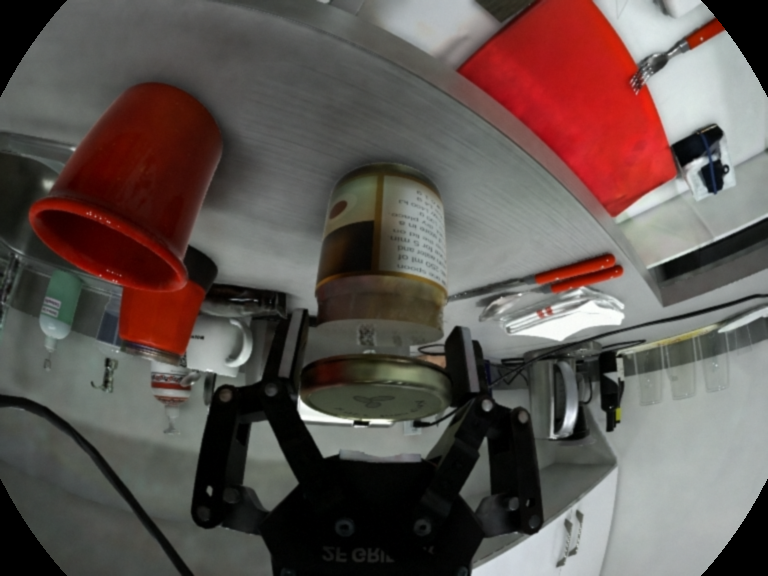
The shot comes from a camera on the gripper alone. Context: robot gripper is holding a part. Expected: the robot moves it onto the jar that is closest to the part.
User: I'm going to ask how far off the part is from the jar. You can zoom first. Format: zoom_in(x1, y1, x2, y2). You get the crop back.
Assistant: zoom_in(250, 230, 510, 490)
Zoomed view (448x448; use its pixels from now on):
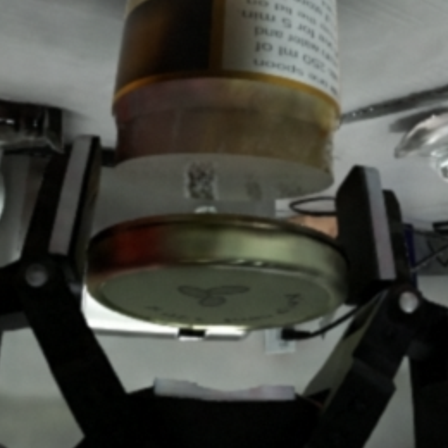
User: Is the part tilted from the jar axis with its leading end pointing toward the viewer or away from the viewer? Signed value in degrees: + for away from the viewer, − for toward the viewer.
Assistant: 17
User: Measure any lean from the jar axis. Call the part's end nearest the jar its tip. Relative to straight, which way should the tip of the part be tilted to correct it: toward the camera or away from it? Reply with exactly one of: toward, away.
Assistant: toward
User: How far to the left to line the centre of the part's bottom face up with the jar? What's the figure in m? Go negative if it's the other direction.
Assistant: -0.0006
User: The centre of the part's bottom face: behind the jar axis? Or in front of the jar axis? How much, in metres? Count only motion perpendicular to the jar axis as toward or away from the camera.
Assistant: Can't tell exactly from this view: probably between 0.0060 m in front and 0.0050 m behind. I'd look again from closer, or from another side.
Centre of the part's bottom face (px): (217, 267)
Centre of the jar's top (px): (223, 182)
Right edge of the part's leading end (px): (345, 268)
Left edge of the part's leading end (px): (88, 259)
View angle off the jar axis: 78 degrees
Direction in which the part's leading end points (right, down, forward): [0.02, -0.79, 0.62]
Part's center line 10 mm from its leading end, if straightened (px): (215, 301)
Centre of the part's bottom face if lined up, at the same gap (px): (219, 268)
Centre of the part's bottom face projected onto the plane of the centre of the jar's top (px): (221, 178)
